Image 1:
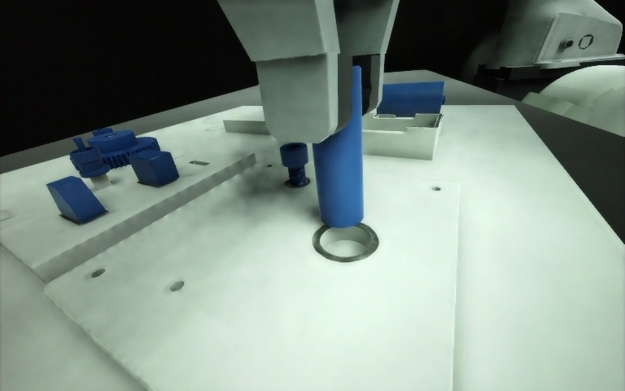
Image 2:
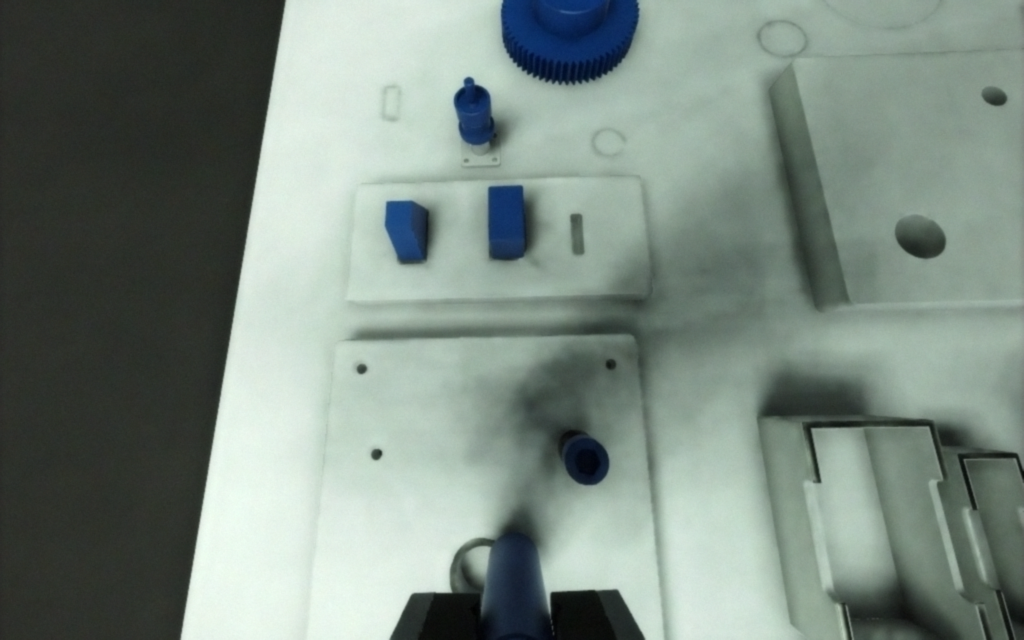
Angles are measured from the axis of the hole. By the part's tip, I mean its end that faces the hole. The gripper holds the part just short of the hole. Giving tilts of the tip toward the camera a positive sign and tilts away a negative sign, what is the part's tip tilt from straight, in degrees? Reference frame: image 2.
-2°

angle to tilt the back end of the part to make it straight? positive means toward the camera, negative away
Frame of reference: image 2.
-2°

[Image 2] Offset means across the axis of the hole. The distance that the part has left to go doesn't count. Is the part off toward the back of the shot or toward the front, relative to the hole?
Toward the front

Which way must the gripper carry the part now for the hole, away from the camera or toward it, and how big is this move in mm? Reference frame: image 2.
Away from the camera, 7 mm.

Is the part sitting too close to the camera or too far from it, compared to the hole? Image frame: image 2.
Too close

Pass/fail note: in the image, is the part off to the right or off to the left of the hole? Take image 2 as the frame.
Off to the right

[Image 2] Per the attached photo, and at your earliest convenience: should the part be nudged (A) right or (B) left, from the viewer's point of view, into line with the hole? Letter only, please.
B
